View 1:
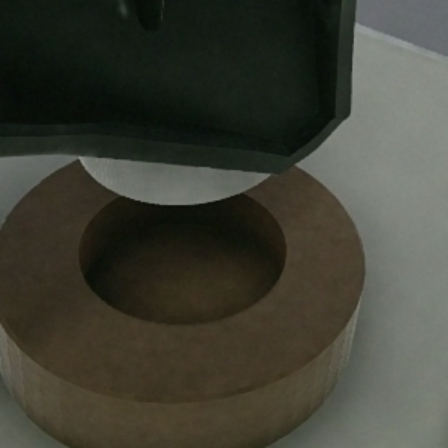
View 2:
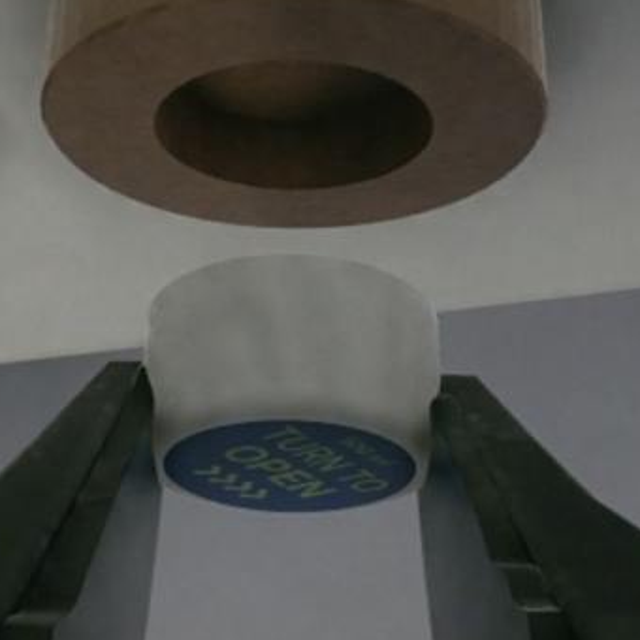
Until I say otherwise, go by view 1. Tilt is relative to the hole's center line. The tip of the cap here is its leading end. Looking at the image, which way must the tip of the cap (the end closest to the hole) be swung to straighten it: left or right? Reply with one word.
left

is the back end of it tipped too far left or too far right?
left

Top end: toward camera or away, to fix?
away
